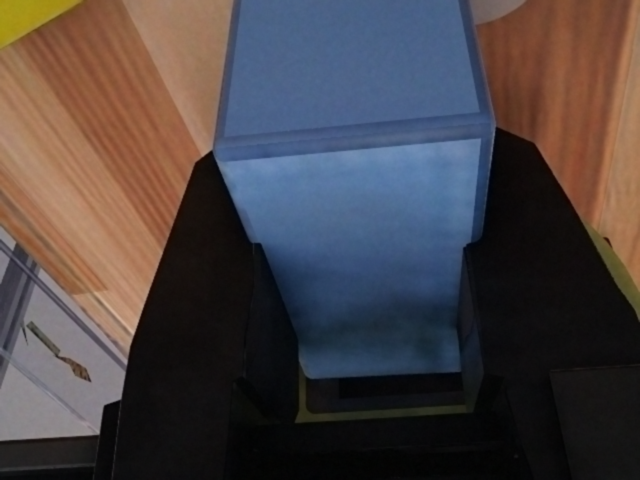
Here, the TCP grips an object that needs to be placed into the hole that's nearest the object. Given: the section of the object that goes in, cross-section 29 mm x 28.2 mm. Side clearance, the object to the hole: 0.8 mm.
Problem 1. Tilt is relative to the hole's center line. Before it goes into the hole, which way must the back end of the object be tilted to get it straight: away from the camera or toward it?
The back end must be tilted 3.7° away from the camera.
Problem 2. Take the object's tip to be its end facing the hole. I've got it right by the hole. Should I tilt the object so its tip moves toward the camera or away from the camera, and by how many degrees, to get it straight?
Tip toward the camera, 3.7°
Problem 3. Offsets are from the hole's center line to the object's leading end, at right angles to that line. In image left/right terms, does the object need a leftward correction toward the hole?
No
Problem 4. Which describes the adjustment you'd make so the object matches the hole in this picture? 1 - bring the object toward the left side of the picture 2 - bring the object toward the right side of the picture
2
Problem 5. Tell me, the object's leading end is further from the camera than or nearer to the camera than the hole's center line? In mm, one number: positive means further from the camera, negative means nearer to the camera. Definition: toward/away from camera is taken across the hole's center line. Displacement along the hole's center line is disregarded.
0.0
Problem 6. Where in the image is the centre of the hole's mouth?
(395, 321)
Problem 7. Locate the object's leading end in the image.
(380, 305)
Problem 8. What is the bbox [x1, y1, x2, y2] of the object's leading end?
[305, 237, 466, 382]
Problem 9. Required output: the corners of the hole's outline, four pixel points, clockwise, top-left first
(318, 264), (462, 251), (487, 389), (319, 400)
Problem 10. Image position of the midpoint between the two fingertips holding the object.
(365, 177)
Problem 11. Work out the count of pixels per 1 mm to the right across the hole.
5.2
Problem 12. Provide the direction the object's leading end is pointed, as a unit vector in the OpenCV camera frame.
[0.14, 0.57, 0.81]
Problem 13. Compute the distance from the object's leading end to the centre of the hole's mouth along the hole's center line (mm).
5.9
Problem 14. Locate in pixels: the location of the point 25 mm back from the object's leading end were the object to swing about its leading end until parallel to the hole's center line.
(371, 219)
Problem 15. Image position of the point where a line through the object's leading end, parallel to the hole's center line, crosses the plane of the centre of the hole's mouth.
(382, 322)
